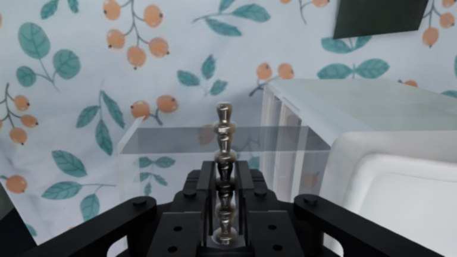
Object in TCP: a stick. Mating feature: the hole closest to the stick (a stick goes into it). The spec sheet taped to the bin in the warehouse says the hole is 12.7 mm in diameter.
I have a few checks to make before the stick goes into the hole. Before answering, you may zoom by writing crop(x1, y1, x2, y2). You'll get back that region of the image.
crop(170, 147, 280, 257)
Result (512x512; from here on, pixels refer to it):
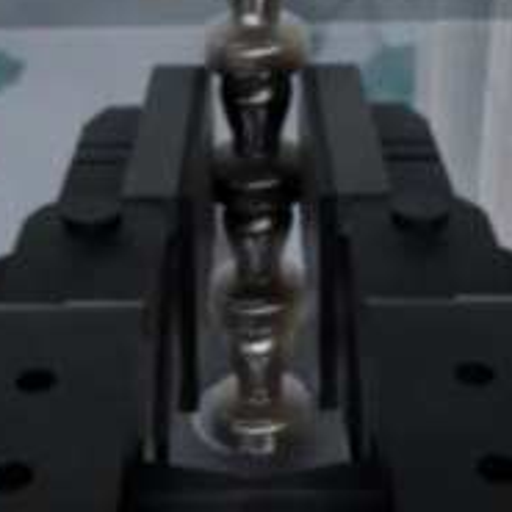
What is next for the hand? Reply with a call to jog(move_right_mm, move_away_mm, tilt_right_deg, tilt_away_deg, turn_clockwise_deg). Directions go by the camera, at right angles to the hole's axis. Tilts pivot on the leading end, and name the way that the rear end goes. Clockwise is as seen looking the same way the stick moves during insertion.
jog(-1.5, 5.2, 0, -5, 0)
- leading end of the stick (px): (260, 431)
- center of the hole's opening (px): (248, 414)
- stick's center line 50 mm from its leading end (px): (255, 44)
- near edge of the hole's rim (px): (248, 450)
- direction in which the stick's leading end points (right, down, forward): [0.01, 0.97, 0.24]
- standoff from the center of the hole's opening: 1.8 mm
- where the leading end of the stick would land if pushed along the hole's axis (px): (260, 443)
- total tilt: 5 deg
